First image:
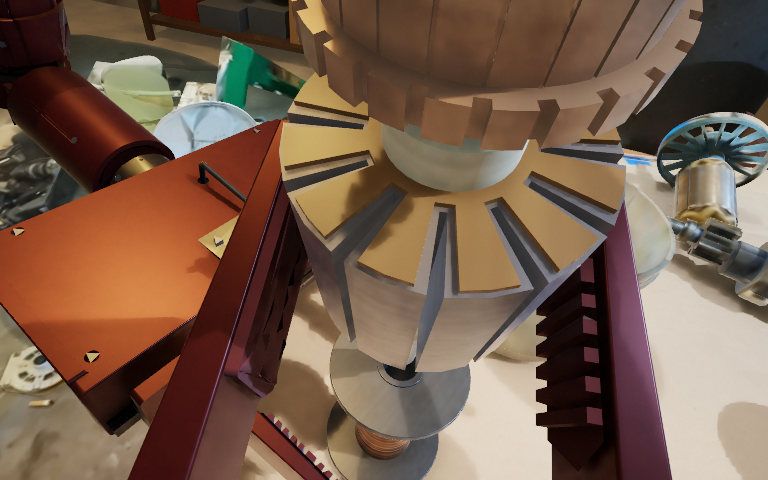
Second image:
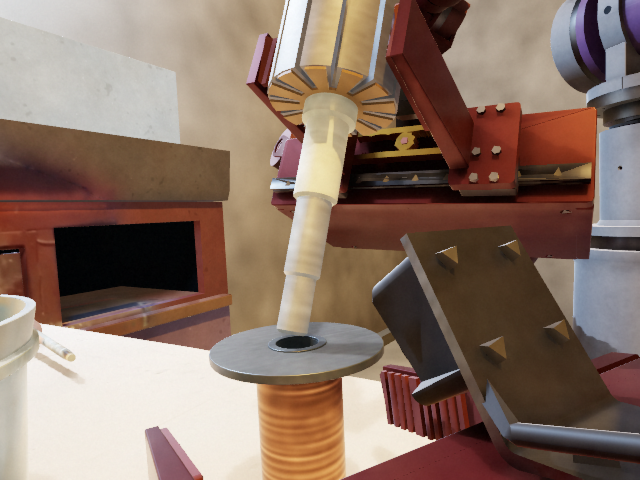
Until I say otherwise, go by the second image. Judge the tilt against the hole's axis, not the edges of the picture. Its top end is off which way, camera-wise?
Away from the camera.
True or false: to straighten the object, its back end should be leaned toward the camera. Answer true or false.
true
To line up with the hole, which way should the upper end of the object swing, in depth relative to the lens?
Toward the lens
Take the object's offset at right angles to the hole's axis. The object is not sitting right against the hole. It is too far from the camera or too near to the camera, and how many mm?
Too near to the camera, by 2.6 mm.
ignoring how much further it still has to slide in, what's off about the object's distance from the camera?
it's too close
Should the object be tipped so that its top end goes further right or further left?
left
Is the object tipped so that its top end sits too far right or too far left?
right
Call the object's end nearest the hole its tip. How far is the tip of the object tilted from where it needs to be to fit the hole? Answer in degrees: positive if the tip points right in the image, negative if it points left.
-13.1°
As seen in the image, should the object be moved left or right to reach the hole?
Right
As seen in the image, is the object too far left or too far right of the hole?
Too far left
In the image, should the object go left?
No
